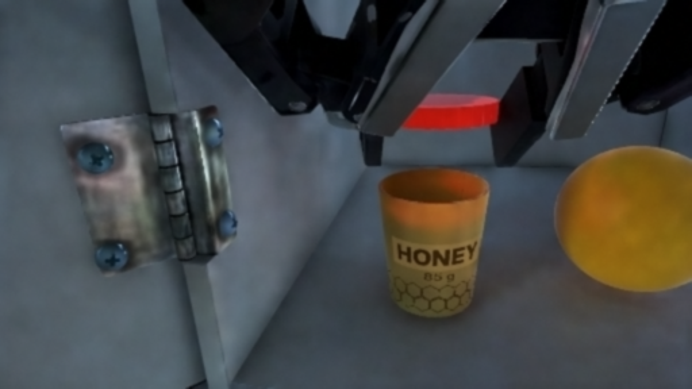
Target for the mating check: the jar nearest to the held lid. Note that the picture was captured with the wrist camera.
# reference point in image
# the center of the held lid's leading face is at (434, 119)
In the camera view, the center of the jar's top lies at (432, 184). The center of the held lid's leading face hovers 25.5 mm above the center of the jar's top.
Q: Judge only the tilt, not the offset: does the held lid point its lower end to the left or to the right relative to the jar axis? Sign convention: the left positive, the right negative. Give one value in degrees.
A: +1
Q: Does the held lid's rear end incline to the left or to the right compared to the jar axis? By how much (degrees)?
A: 1 degree right
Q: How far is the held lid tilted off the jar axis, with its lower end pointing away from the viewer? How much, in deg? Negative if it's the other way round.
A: -2
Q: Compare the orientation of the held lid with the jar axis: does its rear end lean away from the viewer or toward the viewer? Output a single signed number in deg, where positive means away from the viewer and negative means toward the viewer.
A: +2
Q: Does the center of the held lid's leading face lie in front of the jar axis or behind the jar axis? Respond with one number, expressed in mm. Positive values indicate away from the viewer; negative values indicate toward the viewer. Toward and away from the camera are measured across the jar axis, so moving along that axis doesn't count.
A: +8
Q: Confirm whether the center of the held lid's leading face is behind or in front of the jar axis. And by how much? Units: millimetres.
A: 8 mm behind
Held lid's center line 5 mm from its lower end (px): (434, 106)
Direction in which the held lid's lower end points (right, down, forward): [0.03, 0.95, 0.32]
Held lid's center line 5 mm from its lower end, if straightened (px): (434, 106)
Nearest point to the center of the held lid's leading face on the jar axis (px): (433, 122)
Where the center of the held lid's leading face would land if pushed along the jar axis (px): (432, 178)
